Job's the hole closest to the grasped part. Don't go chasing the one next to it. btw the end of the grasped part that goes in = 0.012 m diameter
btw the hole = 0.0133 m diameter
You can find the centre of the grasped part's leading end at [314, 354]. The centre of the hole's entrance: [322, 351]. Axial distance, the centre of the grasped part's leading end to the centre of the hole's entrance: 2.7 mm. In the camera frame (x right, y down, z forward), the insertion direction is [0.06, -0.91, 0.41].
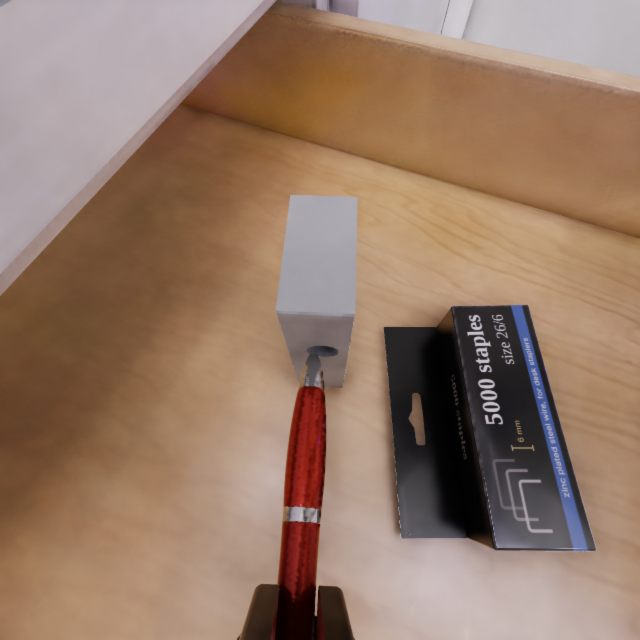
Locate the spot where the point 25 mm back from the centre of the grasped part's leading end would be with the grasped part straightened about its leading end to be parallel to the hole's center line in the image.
[309, 420]
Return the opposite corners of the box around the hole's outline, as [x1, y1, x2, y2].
[306, 345, 338, 356]
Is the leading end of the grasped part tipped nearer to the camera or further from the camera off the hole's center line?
Further
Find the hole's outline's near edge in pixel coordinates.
[323, 345]
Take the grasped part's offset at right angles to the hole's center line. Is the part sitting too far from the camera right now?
No
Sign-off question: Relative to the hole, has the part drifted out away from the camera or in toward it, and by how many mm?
In toward the camera, 3.4 mm
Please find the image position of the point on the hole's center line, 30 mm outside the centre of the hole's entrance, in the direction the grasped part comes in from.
[318, 428]
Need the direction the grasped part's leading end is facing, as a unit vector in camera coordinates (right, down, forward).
[0.06, -0.83, 0.55]
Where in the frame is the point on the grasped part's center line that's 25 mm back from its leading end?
[309, 418]
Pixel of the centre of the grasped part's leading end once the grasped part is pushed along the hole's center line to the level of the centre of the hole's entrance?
[314, 348]
